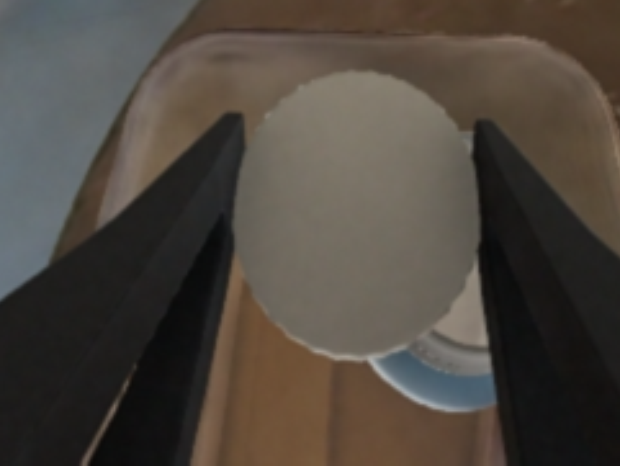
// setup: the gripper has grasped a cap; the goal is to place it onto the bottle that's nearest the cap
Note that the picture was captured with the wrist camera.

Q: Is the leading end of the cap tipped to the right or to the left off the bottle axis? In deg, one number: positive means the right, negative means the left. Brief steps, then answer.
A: Leading end at [357, 211]
10 mm back along its center line: [357, 198]
If it were straight, that would be at [357, 198]
The difference has a component of 0.1 px to the right
At about 5.95 px/mm, that's 0.1 / 5.95 = 0.0 mm
Its rear end leans asin(0.0 / 10) = 0° that way
Answer: 0
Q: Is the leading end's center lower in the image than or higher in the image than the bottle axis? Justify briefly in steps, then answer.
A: Leading end at [357, 211], bottle at [472, 231]
Gap along the axis ≈ 2.3 mm
Pushed straight on, it lands at [357, 213]
Its miss has a component of 17.9 px toward the top of the picture
Scale that way ≈ 6.43 px/mm
Offset = 17.9 / 6.43 = 2.8 mm
Answer: higher
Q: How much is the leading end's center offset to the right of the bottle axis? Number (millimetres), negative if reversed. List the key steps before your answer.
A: Leading end at [357, 211], bottle at [472, 231]
Gap along the axis ≈ 2.3 mm
Pushed straight on, it lands at [357, 213]
Its miss has a component of 113.9 px to the left
Scale that way ≈ 5.5 px/mm
Offset = 113.9 / 5.5 = 20.7 mm
Answer: -20.7
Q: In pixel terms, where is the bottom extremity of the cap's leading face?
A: [356, 361]
